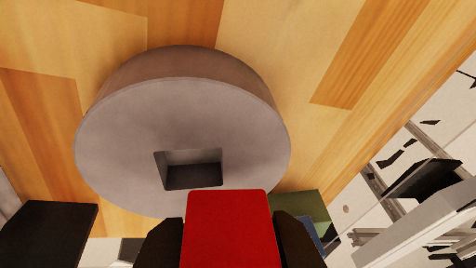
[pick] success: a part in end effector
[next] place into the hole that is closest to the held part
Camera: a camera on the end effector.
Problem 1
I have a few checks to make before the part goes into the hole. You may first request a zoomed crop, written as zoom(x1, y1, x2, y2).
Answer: zoom(120, 68, 320, 268)
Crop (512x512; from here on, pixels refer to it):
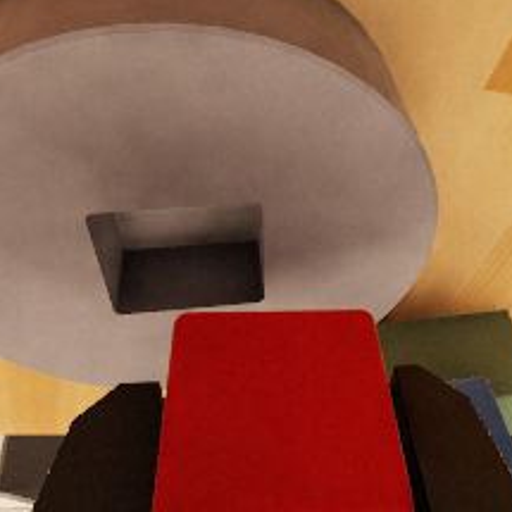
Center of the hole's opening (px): (183, 262)
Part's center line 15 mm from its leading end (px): (275, 453)
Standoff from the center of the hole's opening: 23 mm
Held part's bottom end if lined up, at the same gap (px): (180, 373)
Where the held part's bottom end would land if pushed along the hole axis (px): (261, 253)

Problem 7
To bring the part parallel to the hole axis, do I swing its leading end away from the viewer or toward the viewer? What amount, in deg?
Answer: 1° toward

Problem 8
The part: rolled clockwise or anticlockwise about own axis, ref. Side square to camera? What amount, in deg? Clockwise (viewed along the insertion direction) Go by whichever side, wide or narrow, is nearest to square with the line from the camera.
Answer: 3° clockwise

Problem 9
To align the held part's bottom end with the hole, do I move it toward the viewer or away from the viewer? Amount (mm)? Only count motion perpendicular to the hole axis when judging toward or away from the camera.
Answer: 1 mm away
